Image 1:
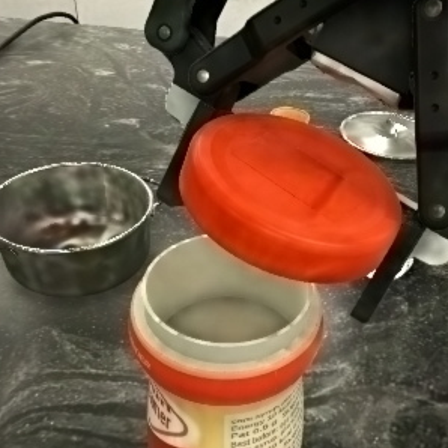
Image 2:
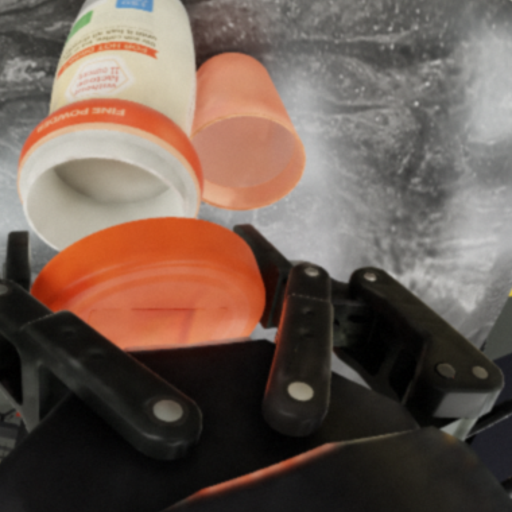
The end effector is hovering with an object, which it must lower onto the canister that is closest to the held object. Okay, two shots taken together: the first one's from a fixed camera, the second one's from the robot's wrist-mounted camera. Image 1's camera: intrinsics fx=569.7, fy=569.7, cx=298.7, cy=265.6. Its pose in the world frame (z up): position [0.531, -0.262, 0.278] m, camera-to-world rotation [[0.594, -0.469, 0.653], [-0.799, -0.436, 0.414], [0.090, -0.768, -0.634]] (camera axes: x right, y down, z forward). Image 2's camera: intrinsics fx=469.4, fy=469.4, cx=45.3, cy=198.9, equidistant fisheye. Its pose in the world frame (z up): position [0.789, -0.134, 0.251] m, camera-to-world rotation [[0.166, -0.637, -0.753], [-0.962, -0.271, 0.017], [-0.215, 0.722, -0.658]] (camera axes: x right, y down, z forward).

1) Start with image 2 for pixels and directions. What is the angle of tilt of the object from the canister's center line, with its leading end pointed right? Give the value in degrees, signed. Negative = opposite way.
-14

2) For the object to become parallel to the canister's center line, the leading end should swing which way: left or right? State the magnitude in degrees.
right, 14°

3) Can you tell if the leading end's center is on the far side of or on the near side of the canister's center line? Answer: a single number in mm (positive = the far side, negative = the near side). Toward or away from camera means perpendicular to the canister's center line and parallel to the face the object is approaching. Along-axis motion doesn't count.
-7.2

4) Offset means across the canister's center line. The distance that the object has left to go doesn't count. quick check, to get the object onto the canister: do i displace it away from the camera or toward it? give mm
away from the camera, 7.2 mm

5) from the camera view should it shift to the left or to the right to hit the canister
to the left

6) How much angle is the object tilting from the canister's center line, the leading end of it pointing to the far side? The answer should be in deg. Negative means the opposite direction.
5

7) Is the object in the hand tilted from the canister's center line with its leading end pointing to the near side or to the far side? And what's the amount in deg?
far side, 5°

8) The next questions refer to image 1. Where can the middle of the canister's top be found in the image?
[228, 283]

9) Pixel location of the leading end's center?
[288, 205]

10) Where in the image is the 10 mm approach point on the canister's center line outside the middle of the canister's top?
[228, 262]

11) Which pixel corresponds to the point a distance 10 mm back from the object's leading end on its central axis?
[298, 181]

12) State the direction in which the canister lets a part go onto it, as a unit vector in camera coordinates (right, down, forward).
[-0.09, 0.77, 0.63]

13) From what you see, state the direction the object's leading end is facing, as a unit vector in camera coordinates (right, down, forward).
[-0.34, 0.71, 0.62]

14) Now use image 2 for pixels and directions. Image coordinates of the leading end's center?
[145, 299]

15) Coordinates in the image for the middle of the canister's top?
[103, 217]

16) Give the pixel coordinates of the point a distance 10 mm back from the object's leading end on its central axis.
[150, 325]

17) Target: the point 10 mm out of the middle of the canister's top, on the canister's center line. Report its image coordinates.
[100, 237]

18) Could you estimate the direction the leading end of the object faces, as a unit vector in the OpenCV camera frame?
[-0.03, -0.67, 0.74]

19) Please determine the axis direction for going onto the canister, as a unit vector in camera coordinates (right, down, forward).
[0.22, -0.72, 0.66]

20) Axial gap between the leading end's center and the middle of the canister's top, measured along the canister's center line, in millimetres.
37.9 mm

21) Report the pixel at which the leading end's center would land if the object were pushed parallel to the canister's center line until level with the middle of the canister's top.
[153, 211]

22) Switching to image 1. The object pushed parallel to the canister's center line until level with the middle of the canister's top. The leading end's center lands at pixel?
[280, 288]

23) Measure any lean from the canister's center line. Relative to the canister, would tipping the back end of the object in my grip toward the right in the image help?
No

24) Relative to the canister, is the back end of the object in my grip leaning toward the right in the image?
Yes
